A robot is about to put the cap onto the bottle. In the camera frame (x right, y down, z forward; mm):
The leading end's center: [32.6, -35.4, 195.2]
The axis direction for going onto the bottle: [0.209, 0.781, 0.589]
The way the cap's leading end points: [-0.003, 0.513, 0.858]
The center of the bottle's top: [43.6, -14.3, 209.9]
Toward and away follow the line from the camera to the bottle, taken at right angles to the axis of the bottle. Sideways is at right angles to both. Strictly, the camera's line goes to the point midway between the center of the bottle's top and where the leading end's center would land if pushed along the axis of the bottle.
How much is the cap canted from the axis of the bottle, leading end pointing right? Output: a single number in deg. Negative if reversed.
-13
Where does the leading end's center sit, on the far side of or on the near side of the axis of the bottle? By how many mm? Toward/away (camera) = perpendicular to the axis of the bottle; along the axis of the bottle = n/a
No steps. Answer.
0.5 mm to the far side
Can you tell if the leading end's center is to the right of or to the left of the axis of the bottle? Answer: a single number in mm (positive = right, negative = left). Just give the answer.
-5.4
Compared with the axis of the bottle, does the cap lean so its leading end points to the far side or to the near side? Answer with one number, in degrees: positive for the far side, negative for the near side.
+22
